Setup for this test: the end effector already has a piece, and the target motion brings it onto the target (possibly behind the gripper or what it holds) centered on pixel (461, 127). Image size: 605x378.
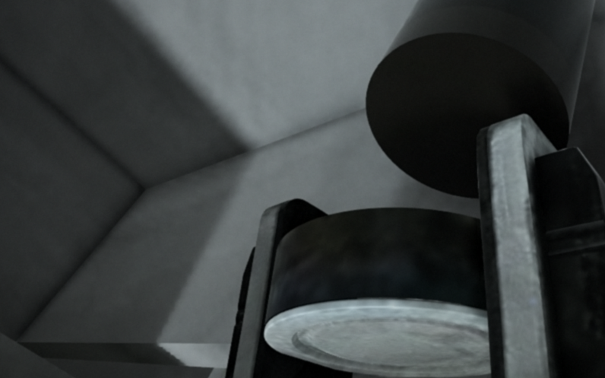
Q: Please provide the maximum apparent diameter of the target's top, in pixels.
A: 207
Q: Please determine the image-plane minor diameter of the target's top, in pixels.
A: 160
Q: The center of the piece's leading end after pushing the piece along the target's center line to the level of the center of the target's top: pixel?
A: [458, 130]
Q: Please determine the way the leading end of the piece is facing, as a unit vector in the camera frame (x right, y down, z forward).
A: [0.06, -0.89, 0.46]
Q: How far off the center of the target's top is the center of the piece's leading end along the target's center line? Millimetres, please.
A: 34.6 mm
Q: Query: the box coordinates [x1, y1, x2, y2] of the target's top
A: [366, 32, 569, 199]
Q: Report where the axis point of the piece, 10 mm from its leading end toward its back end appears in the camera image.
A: [401, 330]
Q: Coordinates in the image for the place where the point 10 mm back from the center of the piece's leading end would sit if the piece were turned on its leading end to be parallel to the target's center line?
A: [382, 322]
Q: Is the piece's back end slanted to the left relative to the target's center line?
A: no
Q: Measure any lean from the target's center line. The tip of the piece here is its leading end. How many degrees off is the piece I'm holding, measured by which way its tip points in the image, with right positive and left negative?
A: -18°
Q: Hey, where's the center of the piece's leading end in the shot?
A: [404, 268]
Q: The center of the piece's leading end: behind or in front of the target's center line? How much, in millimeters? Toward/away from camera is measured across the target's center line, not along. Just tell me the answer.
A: 1.0 mm behind
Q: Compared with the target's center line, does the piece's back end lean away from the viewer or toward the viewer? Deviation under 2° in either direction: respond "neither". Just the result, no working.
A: away
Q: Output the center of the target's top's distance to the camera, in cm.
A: 10.5 cm
